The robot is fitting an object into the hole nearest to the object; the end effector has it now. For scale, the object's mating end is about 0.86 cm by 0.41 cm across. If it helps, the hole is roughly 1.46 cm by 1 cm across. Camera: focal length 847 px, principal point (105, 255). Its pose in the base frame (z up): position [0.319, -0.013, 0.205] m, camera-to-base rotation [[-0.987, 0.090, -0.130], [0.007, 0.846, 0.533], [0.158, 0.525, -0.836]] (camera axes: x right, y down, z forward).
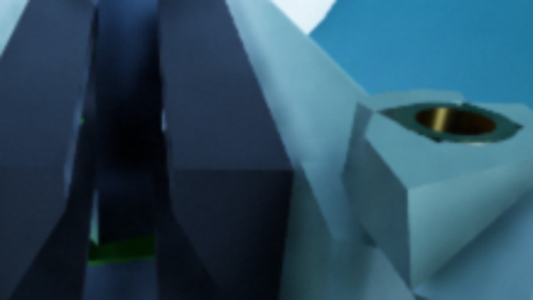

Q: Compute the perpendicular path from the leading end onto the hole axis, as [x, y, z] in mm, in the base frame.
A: [-0.6, 0.0, -0.3]
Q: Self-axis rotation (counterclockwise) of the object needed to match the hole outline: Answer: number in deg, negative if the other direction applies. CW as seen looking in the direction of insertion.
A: -15.2
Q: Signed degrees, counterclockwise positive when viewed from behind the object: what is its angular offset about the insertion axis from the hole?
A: +15.2
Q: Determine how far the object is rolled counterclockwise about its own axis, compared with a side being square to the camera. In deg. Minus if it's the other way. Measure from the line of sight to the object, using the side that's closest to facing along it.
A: 25.6
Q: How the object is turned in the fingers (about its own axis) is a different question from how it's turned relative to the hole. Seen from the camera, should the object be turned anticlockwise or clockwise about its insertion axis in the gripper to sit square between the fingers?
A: Clockwise
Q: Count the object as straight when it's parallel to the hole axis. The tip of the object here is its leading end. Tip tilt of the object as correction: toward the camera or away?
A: As correction, the tip should be tilted 4.7° away from the camera.
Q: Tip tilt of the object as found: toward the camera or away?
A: As found, the tip is tilted 4.7° toward the camera.
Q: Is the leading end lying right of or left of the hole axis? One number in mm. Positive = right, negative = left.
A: -0.5
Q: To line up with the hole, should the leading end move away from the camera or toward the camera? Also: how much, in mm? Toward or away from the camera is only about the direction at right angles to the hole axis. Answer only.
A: Away, 0.4 mm
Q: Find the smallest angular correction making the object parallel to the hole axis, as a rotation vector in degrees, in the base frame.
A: [-5, 0, 1]
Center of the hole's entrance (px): (125, 236)
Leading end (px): (120, 233)
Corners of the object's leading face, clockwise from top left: (85, 233), (142, 221), (156, 233), (97, 245)
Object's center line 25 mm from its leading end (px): (122, 36)
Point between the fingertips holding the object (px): (125, 91)
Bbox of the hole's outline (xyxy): [64, 212, 189, 262]
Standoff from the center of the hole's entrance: 0.7 mm
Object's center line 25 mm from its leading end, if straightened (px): (121, 41)
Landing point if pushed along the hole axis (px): (120, 238)
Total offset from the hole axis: 0.7 mm
